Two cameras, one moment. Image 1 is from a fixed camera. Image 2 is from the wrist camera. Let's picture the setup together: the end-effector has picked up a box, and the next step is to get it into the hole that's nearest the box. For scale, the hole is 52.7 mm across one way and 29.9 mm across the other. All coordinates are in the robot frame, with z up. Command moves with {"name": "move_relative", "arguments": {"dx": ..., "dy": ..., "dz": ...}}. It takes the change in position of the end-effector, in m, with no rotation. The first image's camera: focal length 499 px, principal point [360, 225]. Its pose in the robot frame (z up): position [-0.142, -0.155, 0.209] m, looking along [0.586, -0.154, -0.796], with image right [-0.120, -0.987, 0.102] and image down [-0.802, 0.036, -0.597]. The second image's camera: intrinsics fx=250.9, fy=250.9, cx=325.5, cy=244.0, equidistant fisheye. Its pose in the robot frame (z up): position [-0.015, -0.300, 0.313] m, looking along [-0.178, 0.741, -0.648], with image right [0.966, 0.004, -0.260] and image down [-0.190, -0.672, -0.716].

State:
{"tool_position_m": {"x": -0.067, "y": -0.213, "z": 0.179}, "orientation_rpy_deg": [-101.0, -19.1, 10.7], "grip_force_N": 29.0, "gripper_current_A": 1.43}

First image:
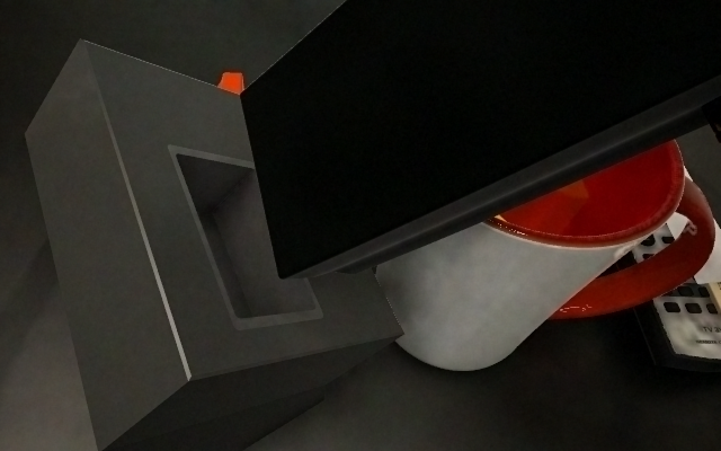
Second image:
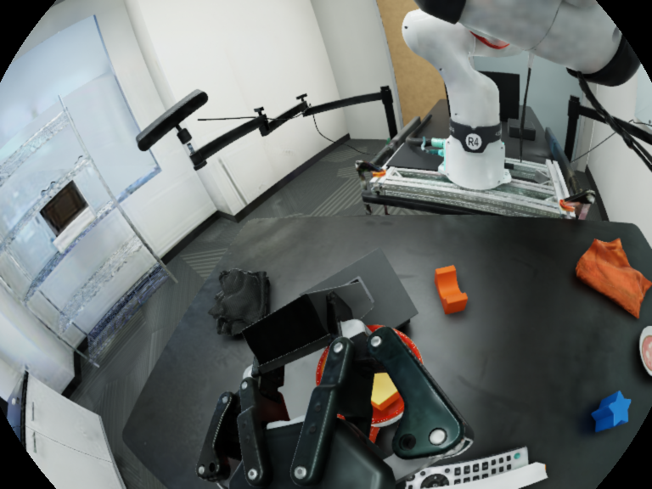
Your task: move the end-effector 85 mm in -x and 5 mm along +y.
{"name": "move_relative", "arguments": {"dx": -0.085, "dy": 0.005, "dz": 0.000}}
